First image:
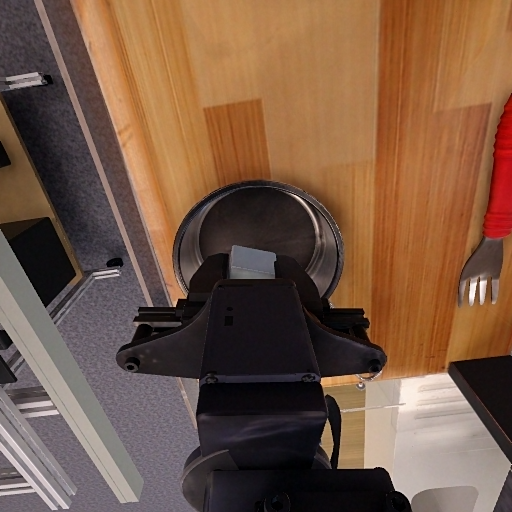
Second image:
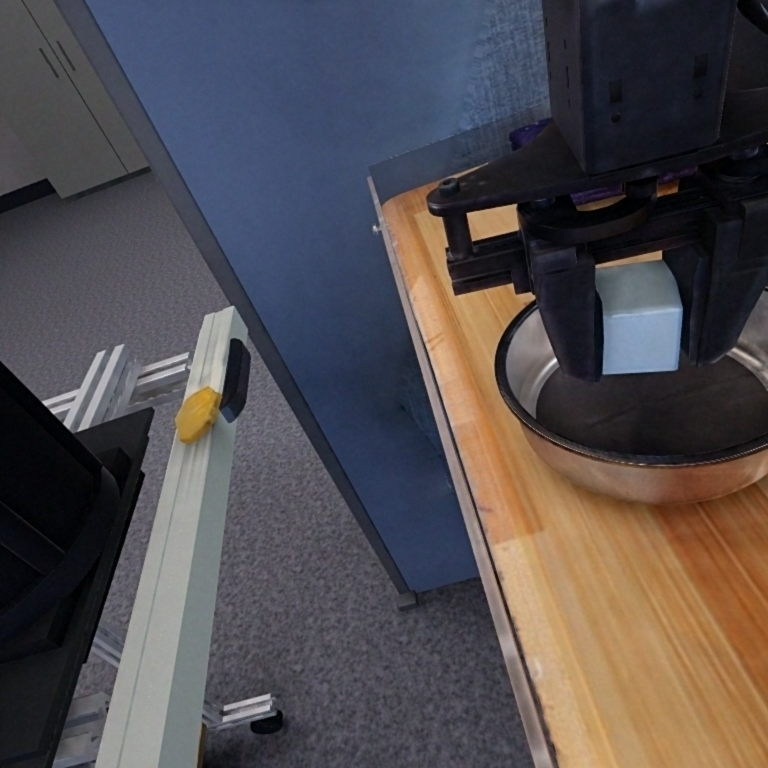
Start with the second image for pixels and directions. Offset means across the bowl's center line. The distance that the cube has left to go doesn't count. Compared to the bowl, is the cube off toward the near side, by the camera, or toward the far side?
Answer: Toward the near side, 2.0 mm.
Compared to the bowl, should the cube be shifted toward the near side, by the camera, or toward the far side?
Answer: Toward the far side, 2.0 mm.
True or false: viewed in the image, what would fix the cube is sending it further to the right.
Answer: True
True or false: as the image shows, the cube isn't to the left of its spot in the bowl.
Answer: False
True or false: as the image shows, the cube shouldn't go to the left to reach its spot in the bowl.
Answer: True
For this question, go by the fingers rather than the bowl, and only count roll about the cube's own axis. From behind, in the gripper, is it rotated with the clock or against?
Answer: with
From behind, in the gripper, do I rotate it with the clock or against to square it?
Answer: against
